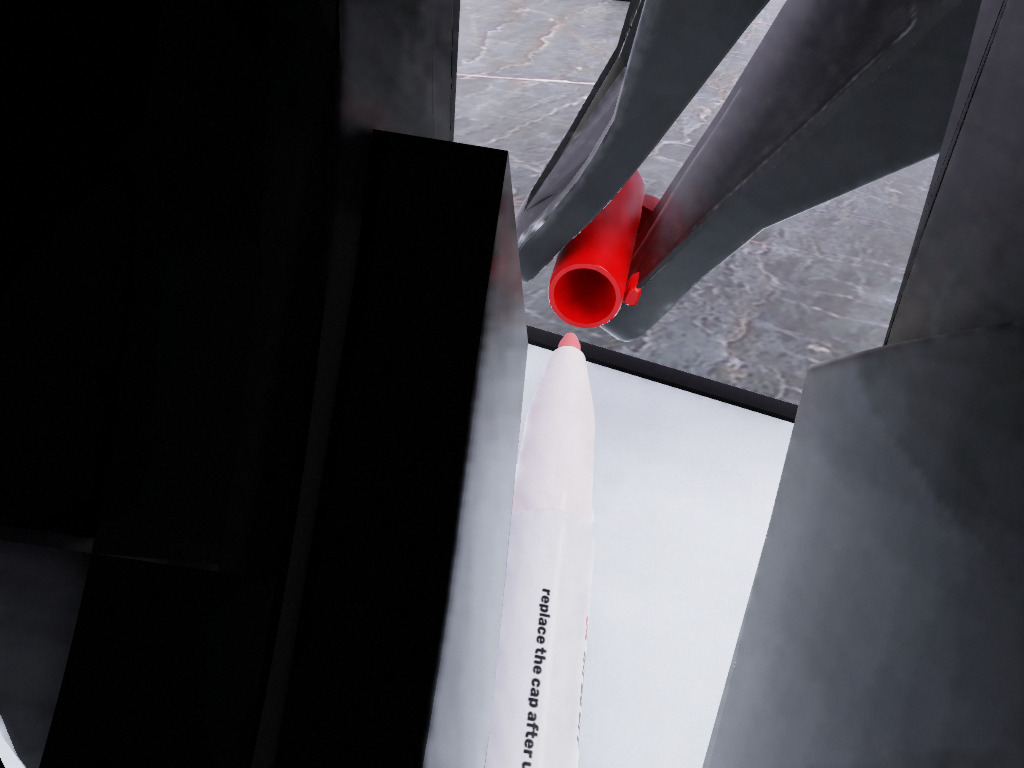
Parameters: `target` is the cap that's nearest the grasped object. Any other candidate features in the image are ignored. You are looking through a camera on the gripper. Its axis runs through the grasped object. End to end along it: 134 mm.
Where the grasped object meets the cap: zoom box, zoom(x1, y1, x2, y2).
zoom(440, 140, 800, 500)
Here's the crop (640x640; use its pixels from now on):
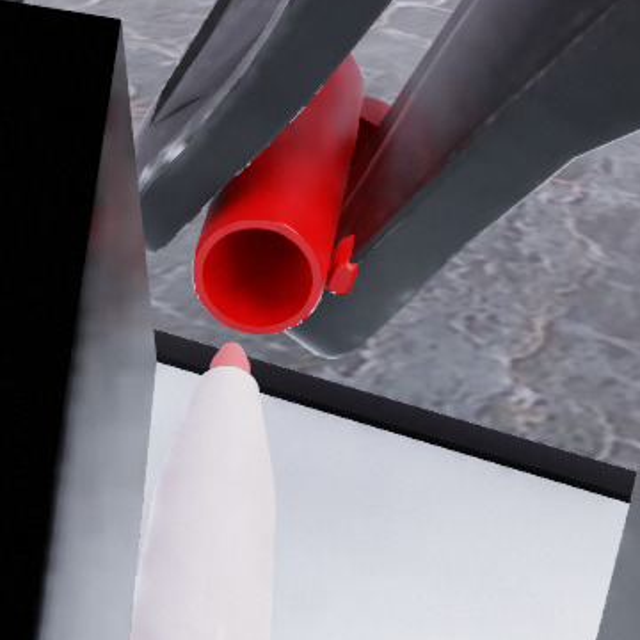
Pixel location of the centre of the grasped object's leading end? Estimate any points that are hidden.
(233, 348)
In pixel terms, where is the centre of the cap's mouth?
(257, 278)
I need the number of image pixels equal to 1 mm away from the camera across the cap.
11.2
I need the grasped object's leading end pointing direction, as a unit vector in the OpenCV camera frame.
[0.12, -0.69, 0.72]
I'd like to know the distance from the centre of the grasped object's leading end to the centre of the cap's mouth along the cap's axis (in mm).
14.2 mm
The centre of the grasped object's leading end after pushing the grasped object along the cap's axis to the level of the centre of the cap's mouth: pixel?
(256, 258)
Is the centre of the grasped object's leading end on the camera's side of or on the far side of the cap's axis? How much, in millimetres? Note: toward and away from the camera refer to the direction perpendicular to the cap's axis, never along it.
camera's side, 1.7 mm
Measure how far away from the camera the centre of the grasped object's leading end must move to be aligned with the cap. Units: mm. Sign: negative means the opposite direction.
1.7
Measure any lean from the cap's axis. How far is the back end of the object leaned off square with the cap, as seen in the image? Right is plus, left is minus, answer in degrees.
5°
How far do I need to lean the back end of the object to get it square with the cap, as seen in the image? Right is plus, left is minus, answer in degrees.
-5°
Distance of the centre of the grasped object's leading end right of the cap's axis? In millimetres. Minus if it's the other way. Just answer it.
-0.4
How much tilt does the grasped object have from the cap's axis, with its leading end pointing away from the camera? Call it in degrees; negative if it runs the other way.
-10
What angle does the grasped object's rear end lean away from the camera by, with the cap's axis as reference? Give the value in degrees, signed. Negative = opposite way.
10
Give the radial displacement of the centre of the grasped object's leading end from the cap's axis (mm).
1.8 mm
